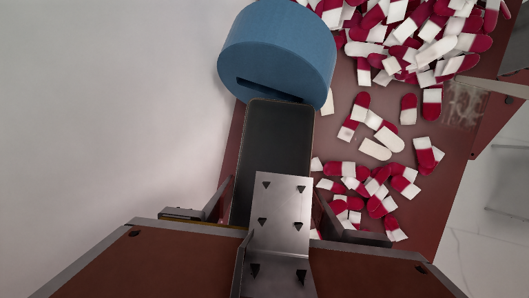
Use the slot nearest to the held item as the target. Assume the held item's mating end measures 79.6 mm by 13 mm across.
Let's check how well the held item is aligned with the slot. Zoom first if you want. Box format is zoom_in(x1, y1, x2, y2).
zoom_in(200, 50, 380, 230)
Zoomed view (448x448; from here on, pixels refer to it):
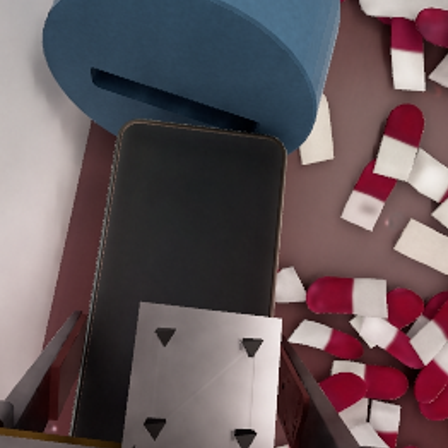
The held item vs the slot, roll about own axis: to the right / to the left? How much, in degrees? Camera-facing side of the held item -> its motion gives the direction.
left, 3.9 deg
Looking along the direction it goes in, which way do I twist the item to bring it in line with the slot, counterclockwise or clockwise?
Twist it 3.9° clockwise.
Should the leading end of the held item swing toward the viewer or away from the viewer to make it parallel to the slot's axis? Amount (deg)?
away, 1.3 deg
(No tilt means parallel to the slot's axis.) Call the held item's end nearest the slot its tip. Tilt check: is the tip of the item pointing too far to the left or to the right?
left
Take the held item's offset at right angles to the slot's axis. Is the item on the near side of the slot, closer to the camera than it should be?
No
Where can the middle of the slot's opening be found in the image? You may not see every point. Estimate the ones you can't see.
(174, 103)
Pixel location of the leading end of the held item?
(203, 130)
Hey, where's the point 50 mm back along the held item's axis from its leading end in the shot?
(190, 233)
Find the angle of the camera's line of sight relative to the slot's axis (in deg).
59.1 deg
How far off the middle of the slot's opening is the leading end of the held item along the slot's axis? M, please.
0.0065 m
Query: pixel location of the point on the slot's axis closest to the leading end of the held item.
(170, 116)
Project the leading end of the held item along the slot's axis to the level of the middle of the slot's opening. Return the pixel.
(206, 119)
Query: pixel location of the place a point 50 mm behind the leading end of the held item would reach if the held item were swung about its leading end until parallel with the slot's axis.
(172, 228)
